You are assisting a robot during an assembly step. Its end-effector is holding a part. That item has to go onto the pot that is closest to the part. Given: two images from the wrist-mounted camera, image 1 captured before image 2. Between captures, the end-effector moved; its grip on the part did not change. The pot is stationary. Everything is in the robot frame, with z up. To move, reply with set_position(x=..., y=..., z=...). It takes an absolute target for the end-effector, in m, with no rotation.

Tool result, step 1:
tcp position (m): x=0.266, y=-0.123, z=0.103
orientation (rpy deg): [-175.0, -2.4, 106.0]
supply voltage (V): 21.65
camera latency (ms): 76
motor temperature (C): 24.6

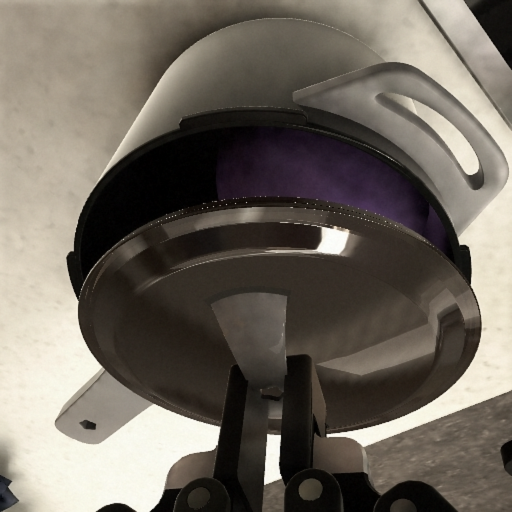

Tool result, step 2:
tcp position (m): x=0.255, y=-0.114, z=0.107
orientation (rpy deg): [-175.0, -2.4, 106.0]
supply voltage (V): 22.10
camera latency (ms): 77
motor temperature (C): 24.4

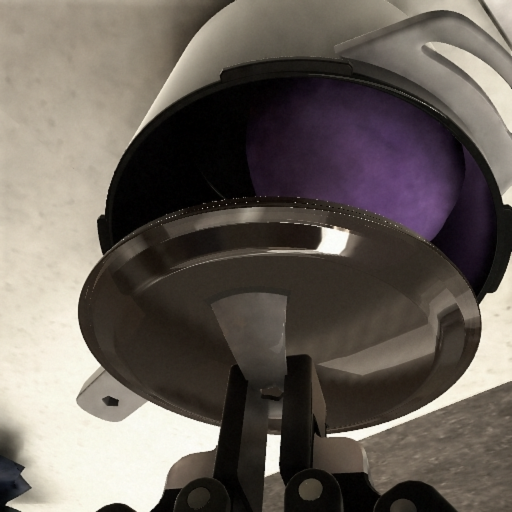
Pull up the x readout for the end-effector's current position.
0.255 m

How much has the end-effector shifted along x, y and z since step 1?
x=-0.011, y=0.009, z=0.004

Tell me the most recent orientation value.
[-175.0, -2.4, 106.0]
